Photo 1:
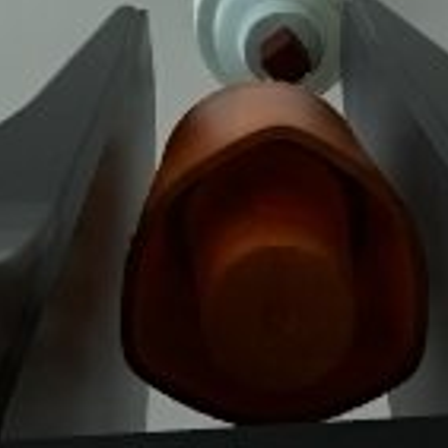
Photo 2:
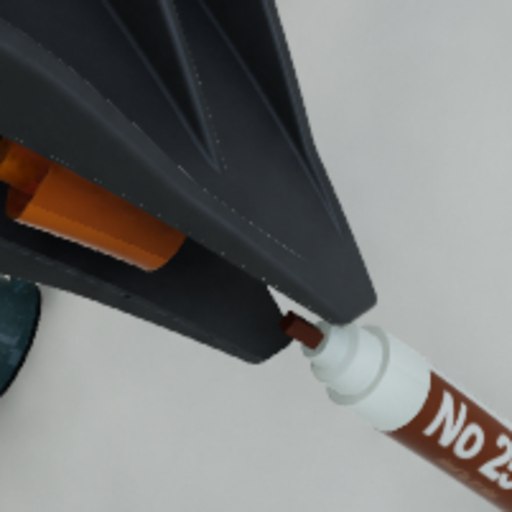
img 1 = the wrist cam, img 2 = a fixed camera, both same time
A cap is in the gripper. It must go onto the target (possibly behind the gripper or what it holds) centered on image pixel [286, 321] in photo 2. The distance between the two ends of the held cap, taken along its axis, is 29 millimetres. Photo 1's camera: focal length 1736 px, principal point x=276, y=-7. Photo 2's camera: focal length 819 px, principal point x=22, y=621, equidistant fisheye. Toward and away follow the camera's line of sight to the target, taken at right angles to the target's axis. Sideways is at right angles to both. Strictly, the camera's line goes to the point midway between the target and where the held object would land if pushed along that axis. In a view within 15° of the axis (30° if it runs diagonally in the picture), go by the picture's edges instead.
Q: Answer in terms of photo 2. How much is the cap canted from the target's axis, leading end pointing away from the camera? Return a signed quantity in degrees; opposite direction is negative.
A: 0
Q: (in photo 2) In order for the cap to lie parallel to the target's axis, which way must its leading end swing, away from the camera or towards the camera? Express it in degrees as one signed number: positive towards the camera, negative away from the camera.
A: 0
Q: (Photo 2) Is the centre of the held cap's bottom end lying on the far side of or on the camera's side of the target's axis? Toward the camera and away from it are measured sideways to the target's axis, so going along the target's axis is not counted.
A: camera's side
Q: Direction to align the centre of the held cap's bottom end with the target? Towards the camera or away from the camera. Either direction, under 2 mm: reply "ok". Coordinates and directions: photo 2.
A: ok
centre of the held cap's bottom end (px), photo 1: x=262, y=178
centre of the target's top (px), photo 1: x=286, y=66
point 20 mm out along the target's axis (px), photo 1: x=298, y=122
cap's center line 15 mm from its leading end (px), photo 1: x=269, y=242
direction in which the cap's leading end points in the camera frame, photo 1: [-0.04, -0.18, 0.98]
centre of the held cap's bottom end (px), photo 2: x=168, y=228
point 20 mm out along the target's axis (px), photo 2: x=196, y=269
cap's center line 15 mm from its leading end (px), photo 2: x=85, y=185
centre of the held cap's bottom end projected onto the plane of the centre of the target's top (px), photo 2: x=299, y=305
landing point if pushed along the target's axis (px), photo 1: x=252, y=89
